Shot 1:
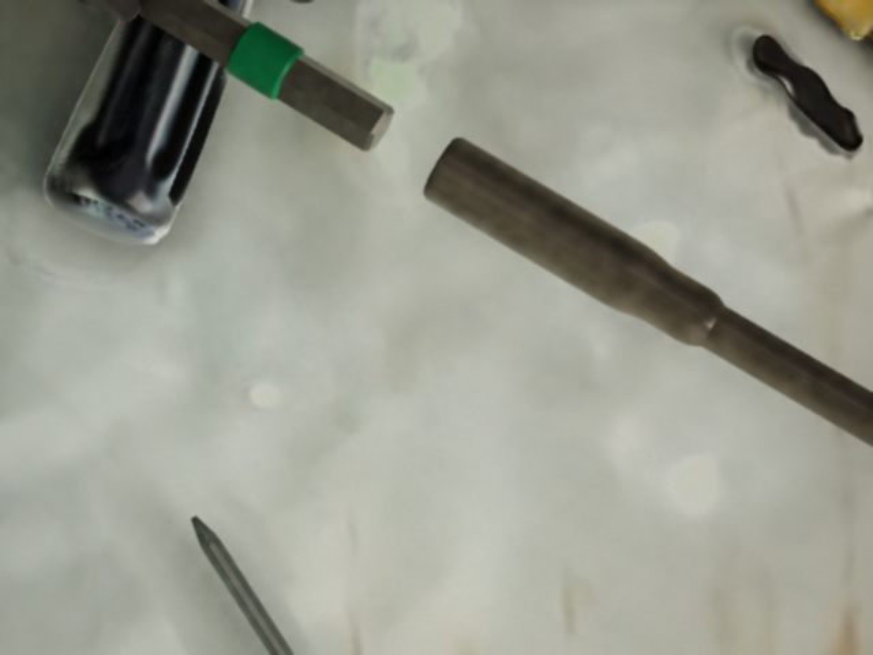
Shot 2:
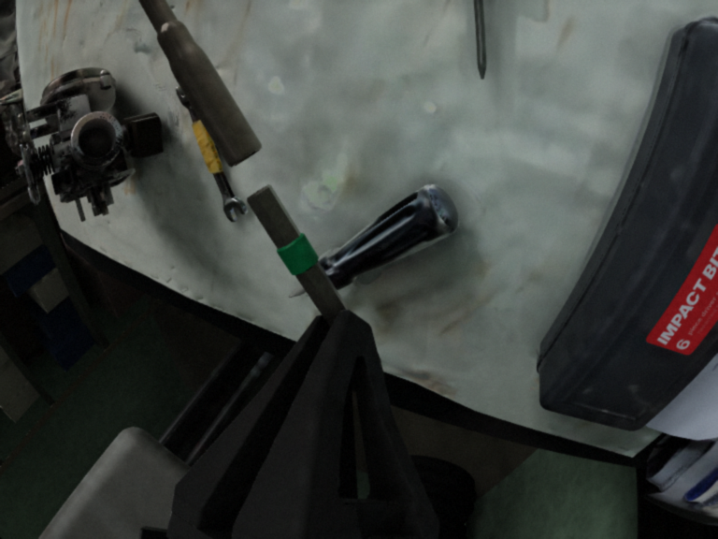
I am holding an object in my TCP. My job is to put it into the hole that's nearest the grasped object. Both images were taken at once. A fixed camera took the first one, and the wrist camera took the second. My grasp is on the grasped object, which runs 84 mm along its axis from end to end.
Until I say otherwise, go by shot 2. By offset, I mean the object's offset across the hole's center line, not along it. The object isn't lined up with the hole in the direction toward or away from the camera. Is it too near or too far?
Too near
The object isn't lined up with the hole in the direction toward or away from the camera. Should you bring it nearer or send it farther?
Farther
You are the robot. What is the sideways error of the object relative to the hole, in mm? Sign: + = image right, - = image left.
-3 mm
